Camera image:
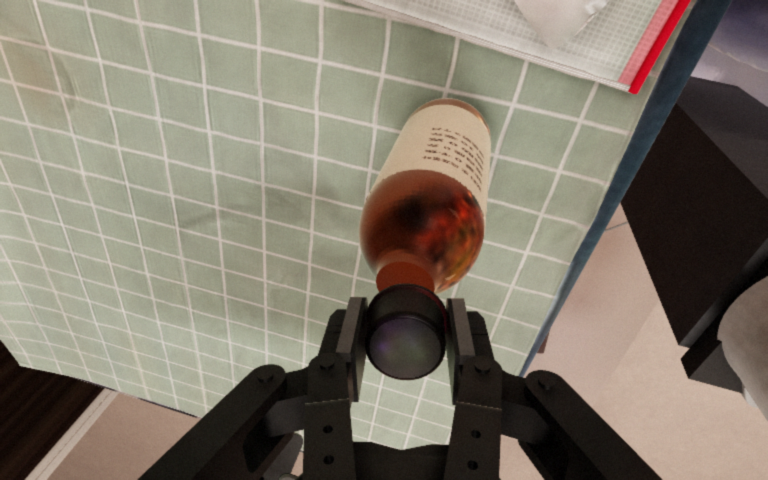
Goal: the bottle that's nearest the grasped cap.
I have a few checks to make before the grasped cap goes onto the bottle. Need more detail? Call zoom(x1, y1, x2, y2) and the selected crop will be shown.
zoom(340, 240, 520, 420)
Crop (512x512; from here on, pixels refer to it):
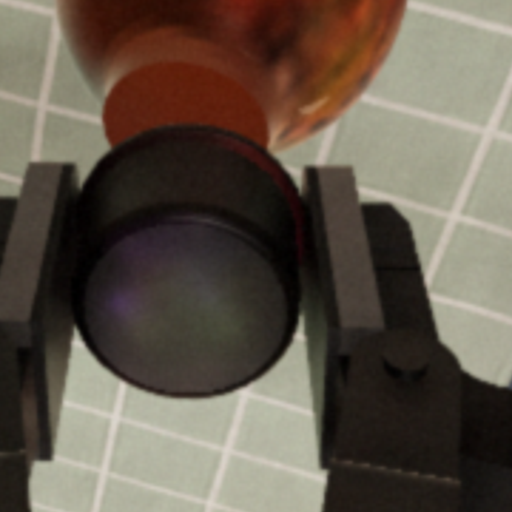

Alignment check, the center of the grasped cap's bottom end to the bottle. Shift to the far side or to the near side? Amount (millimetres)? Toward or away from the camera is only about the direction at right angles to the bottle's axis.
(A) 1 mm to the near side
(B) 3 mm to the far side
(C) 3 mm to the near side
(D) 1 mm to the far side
C

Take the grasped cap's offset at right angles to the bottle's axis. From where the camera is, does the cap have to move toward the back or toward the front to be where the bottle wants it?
front

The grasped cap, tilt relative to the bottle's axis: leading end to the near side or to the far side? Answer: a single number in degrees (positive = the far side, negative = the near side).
14.4

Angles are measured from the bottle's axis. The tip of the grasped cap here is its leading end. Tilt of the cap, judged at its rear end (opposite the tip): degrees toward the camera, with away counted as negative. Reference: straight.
14.4°

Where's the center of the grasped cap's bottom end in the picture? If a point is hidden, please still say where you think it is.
[190, 225]

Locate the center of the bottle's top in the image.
[184, 129]

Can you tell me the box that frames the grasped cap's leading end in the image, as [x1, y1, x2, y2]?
[76, 122, 306, 321]

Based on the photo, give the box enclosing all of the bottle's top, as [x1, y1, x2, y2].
[101, 61, 269, 193]

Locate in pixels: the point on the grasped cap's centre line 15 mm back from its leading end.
[186, 284]

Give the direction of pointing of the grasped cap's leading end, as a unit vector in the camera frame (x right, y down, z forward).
[0.08, -0.37, 0.93]

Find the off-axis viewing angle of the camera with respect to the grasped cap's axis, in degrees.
31.6

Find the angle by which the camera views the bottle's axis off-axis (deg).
41.5

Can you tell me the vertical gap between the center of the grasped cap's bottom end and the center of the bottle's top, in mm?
17

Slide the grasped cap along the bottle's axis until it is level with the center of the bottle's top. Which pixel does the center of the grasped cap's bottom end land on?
[209, 150]

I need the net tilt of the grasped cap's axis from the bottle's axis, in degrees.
15.3
